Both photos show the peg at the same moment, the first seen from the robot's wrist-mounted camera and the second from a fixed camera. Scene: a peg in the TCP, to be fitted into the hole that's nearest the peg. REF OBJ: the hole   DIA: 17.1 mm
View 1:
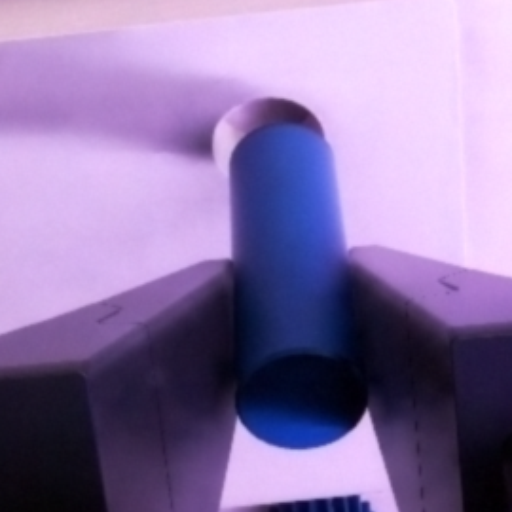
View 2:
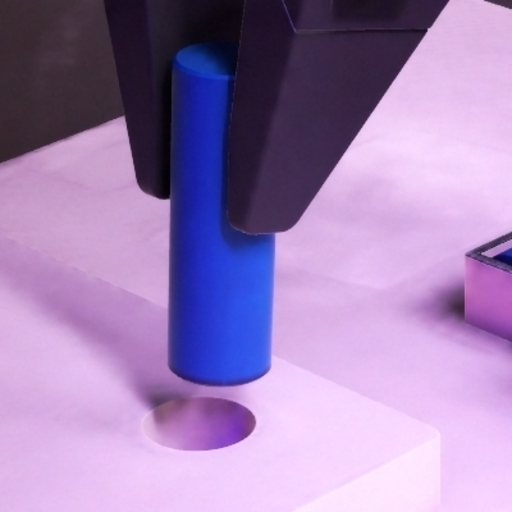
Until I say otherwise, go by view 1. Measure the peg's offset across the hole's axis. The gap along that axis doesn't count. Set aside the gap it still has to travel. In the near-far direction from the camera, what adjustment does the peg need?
Move it farther from the camera.

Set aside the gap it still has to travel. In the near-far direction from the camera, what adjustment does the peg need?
Move it farther from the camera.

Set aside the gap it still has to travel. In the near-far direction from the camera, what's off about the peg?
It's too near the camera.

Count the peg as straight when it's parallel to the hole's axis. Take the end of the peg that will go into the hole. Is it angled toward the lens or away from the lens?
Away from the lens

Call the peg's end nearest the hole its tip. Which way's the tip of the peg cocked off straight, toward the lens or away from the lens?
Away

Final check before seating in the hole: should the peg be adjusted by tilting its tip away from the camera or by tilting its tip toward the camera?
It should be adjusted by tilting its tip 3.9° toward the camera.

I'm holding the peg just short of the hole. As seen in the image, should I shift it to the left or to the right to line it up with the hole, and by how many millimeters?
To the left, 1.8 mm
